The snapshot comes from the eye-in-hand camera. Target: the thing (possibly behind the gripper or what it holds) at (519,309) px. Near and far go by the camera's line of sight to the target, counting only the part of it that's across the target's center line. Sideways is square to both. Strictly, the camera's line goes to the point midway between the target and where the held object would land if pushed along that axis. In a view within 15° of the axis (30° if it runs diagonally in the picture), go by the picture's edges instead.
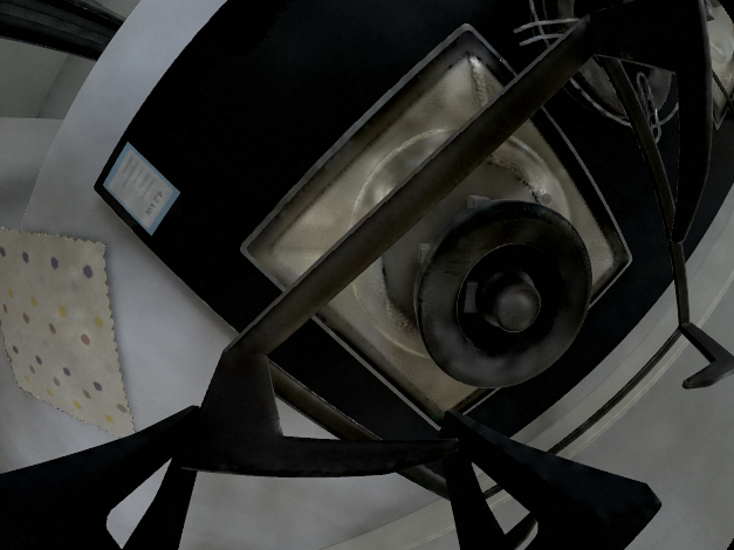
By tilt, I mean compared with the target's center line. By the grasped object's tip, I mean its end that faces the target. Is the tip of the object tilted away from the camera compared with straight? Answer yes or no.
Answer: no
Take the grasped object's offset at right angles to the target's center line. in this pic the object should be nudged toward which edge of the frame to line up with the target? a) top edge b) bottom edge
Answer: a
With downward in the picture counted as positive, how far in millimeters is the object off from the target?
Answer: +1.6 mm
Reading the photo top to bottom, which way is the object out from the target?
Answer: Toward the bottom
